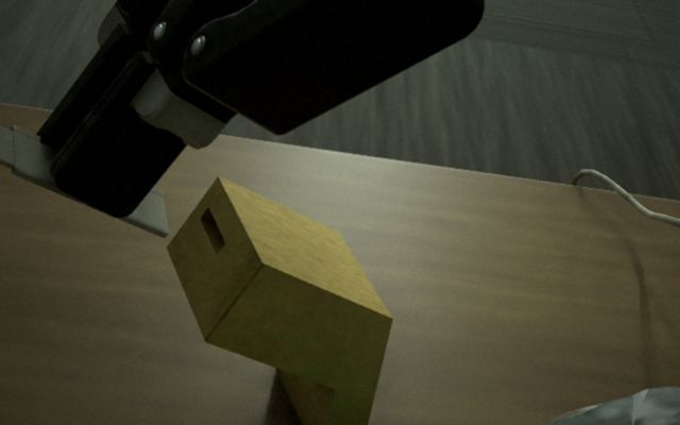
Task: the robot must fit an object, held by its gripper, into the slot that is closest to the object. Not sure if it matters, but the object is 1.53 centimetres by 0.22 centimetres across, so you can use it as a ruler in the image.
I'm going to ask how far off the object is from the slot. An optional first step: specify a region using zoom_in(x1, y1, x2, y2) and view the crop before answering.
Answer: zoom_in(0, 10, 350, 360)
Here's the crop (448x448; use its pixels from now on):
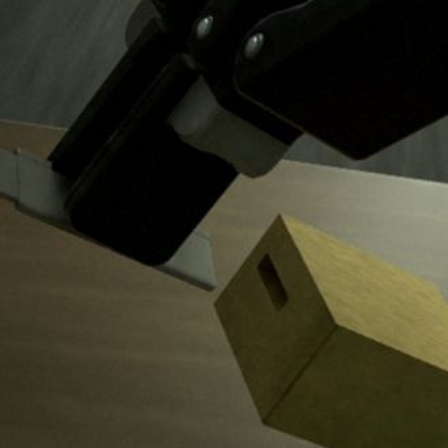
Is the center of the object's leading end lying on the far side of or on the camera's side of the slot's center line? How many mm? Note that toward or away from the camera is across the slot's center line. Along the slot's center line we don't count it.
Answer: Camera's side, 4.1 mm
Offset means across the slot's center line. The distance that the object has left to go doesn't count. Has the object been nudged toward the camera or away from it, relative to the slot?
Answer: Toward it
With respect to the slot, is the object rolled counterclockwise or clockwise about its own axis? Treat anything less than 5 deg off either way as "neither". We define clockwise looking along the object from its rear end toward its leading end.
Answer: Clockwise
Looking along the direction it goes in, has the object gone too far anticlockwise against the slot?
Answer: No
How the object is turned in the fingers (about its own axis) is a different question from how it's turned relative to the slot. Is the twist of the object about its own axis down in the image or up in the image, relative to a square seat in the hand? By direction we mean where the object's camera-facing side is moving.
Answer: Down
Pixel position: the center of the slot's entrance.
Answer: (272, 282)
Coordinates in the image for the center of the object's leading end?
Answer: (210, 263)
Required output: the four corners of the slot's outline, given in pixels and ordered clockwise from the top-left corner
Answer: (267, 251), (289, 298), (278, 314), (256, 267)
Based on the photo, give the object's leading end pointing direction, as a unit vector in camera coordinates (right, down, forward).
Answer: [0.72, 0.35, 0.60]
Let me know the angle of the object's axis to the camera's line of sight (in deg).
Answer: 61 deg
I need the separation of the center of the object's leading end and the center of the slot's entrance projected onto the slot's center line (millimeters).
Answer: 17.1 mm
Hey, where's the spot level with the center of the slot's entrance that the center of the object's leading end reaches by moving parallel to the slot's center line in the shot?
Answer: (279, 292)
